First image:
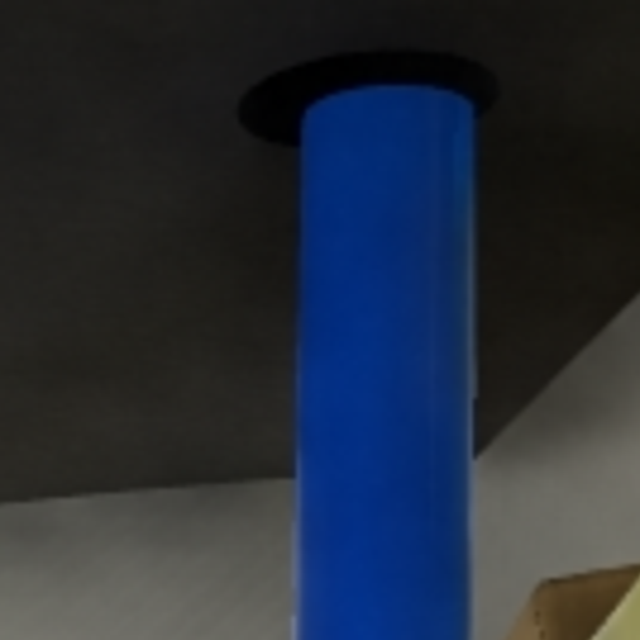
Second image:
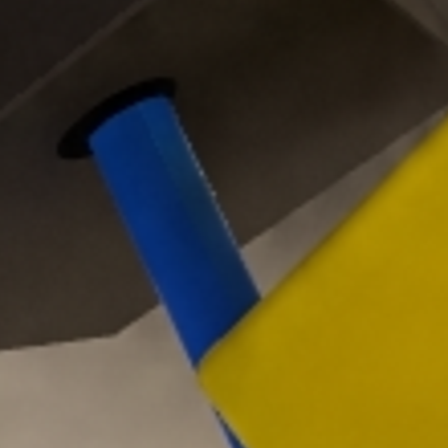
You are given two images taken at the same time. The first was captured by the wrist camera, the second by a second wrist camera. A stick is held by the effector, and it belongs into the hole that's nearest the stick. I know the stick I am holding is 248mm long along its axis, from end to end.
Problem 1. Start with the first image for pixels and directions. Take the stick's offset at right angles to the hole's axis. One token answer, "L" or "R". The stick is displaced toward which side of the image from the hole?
R
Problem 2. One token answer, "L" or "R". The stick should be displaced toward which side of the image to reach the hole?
L
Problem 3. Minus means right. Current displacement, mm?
-0.9 mm
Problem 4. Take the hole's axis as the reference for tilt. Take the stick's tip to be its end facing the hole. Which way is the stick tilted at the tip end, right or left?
Right
